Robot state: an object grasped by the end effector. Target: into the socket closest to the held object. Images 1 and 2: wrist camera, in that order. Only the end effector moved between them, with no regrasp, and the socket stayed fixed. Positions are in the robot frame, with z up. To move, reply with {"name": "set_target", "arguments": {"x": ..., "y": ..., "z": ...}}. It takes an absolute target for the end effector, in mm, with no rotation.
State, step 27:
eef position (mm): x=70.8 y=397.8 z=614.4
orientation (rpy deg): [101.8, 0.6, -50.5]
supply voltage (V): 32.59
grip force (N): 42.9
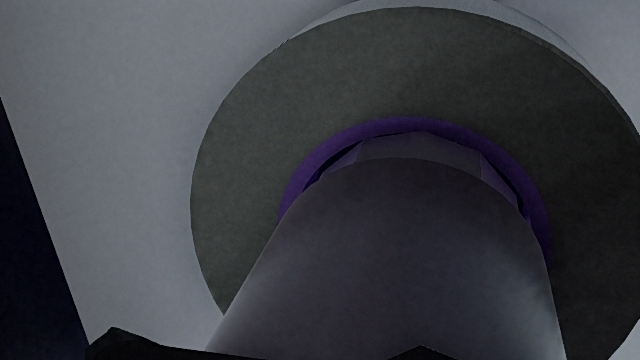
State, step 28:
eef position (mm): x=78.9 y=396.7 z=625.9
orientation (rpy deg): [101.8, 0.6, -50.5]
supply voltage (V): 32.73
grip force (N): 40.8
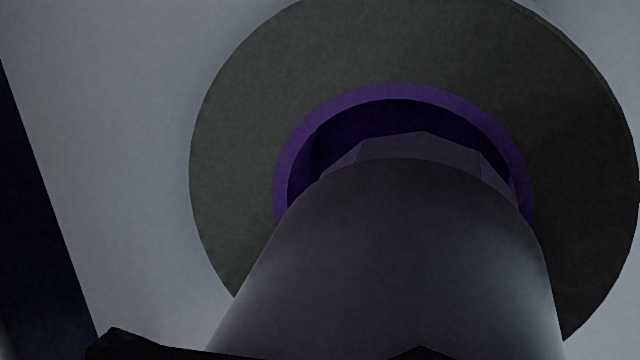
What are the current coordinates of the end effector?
x=78.9 y=396.7 z=625.9
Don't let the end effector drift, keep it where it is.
{"name": "set_target", "arguments": {"x": 78.9, "y": 396.7, "z": 625.9}}
